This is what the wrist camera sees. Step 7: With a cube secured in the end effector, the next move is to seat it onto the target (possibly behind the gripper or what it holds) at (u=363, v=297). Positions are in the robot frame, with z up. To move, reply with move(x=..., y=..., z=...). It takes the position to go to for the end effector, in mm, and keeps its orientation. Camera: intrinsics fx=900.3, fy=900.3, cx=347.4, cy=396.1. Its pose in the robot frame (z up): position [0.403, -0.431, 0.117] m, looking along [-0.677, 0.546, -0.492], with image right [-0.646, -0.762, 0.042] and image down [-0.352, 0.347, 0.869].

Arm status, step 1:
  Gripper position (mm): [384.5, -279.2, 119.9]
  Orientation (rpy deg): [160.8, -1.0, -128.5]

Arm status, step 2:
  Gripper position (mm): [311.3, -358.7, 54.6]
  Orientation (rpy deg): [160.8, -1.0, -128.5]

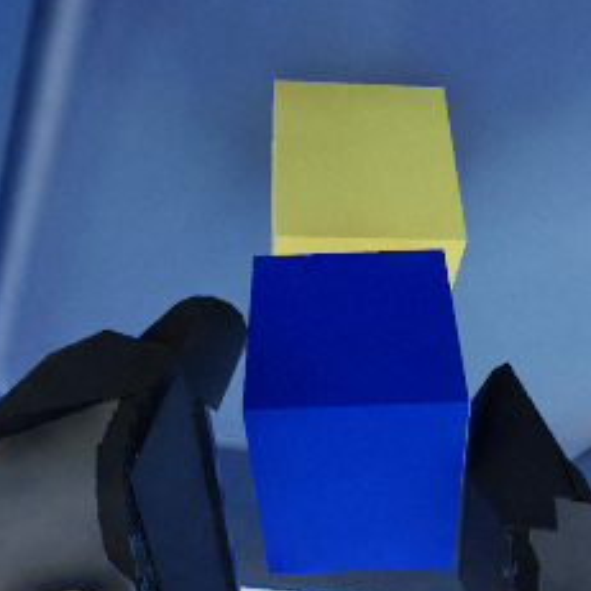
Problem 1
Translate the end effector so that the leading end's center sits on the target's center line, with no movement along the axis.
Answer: move(x=312.4, y=-362.3, z=54.6)

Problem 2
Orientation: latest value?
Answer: [160.8, -1.0, -128.5]

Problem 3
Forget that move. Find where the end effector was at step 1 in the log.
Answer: [384.5, -279.2, 119.9]
